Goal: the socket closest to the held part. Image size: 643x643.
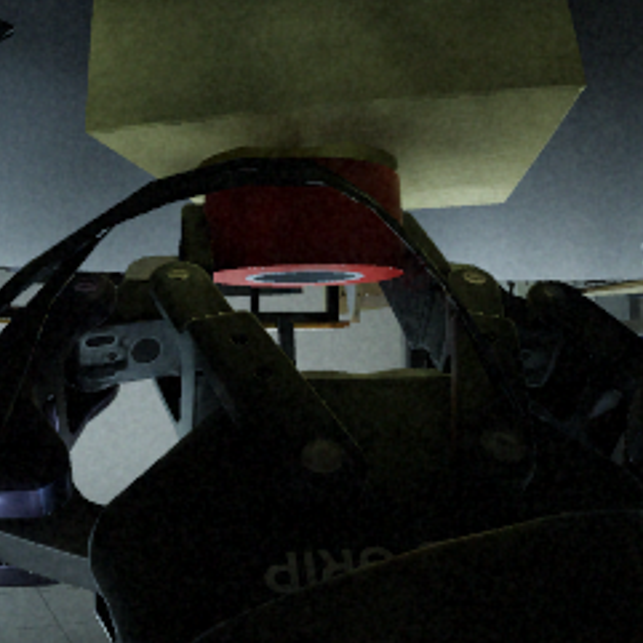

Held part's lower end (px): x=302, y=184
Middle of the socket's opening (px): x=296, y=171
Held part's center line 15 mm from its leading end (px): x=303, y=241
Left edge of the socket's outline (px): x=196, y=176
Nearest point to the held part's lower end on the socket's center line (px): x=297, y=182
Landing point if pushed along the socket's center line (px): x=301, y=174
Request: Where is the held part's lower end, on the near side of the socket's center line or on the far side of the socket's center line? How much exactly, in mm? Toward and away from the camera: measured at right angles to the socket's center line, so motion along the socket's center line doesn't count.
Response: Unclear from this view: somewhere between 3 mm to the near side and 9 mm to the far side. I'd look again from closer, or from another side.
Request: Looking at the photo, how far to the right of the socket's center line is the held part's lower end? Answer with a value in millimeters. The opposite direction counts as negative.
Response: 1
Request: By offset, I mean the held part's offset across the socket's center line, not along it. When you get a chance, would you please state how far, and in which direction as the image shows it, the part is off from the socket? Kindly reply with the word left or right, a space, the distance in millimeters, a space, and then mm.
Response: right 1 mm
